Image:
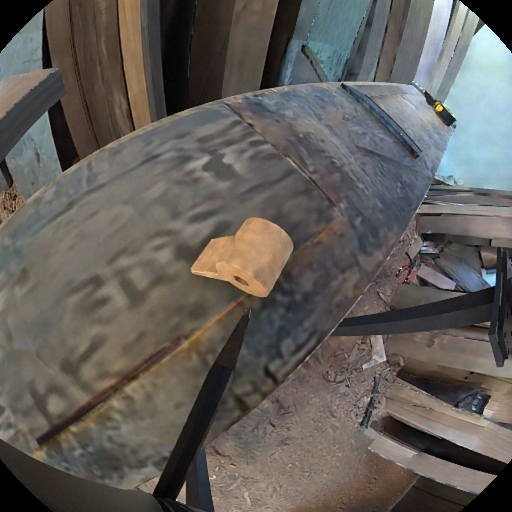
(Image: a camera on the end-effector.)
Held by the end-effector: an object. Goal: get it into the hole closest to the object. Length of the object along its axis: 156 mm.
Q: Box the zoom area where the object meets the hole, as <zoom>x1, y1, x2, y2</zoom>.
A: <zoom>160, 260, 290, 390</zoom>
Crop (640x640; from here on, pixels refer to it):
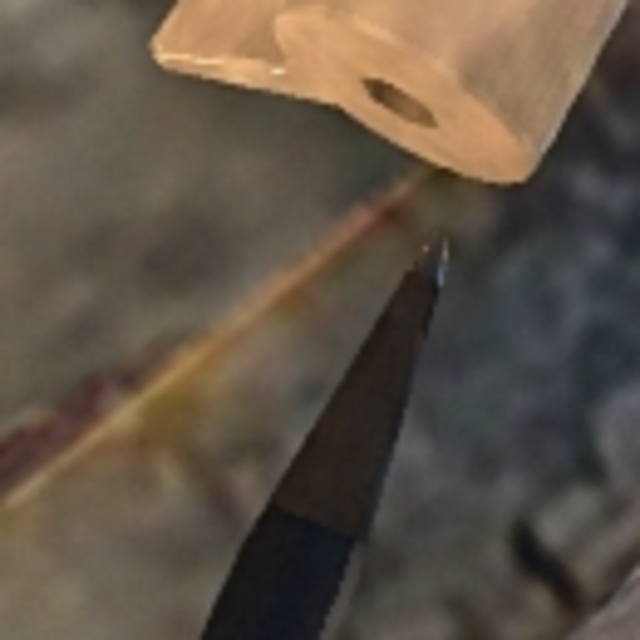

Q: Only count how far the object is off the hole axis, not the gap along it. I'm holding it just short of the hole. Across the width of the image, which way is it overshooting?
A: To the right.

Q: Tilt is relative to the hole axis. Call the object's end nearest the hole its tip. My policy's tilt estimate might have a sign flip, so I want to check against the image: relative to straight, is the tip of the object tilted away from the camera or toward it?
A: The tip is tilted away from the camera.

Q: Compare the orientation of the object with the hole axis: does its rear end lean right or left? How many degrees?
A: right, 6.6 degrees

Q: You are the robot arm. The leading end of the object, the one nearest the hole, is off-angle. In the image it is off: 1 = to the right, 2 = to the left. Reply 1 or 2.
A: 2

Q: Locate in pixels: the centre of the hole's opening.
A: (398, 102)

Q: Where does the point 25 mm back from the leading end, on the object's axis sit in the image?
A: (286, 595)

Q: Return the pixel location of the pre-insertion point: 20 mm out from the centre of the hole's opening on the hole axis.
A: (240, 360)

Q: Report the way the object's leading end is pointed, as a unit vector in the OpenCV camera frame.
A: [0.36, -0.80, 0.48]

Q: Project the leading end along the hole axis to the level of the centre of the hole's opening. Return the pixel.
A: (489, 154)
